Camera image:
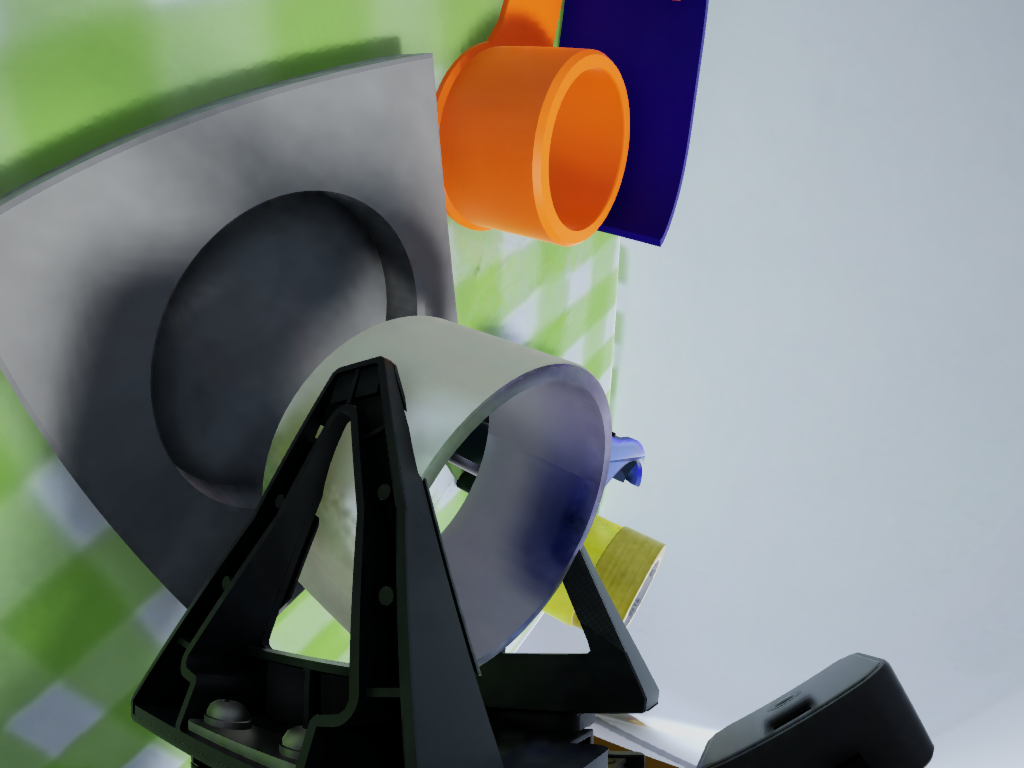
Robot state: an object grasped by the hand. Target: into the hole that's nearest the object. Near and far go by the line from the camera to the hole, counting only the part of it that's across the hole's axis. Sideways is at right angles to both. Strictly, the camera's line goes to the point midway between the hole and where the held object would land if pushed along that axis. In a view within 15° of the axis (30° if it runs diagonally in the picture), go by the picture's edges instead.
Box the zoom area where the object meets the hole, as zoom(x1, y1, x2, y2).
zoom(0, 20, 630, 650)
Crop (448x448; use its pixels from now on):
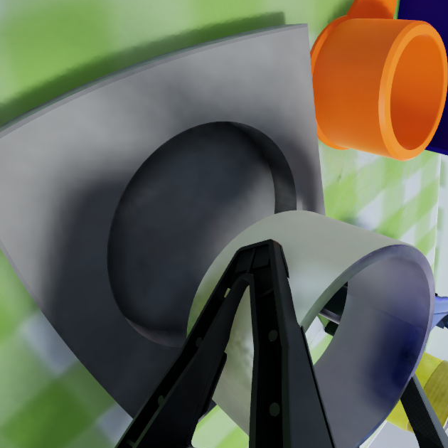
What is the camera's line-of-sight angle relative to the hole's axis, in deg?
42
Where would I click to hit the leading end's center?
(282, 316)
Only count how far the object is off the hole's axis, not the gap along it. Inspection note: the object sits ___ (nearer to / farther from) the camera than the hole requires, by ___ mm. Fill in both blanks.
Farther from, 27.3 mm
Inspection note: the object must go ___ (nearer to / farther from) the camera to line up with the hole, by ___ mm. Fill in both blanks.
Nearer to, 27.3 mm
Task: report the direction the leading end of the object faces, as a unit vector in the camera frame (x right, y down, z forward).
[-0.77, -0.30, 0.57]
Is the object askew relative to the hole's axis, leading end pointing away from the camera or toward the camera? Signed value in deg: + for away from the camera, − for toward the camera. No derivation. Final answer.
8
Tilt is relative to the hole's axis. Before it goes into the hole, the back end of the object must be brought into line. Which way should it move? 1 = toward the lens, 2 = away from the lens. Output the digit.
2
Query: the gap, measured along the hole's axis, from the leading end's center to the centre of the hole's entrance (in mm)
24.0
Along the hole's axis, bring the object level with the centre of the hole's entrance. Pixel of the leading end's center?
(242, 292)
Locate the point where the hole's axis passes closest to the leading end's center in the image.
(259, 264)
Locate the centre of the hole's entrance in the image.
(216, 241)
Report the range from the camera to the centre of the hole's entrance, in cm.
14.5 cm
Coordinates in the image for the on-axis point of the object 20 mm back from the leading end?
(318, 338)
